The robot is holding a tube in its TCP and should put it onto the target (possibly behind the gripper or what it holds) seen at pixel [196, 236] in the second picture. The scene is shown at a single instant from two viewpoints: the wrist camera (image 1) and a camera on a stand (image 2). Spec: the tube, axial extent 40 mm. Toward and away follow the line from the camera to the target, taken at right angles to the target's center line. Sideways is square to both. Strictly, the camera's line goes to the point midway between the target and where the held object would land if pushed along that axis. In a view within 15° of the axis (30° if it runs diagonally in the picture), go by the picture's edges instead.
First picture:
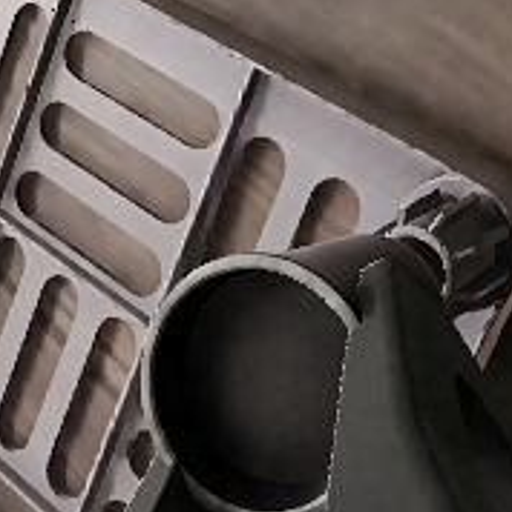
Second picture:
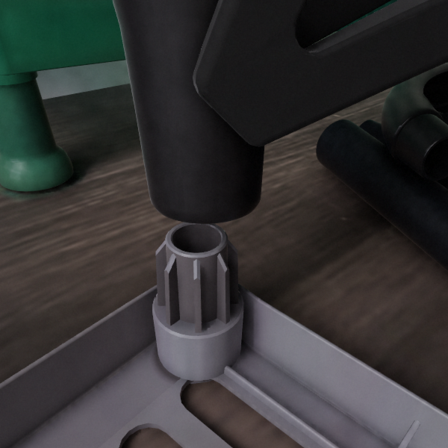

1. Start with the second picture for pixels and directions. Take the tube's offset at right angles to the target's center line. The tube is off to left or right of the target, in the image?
Right
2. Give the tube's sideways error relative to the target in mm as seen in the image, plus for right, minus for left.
+2.5 mm
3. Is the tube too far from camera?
No
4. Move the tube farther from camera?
Yes
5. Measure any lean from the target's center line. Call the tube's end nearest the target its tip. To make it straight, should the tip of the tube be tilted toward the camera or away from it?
The tip should be tilted 8° away from the camera.
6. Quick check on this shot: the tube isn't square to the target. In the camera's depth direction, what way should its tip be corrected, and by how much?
Away from the camera, 8°
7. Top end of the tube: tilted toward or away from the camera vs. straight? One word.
away
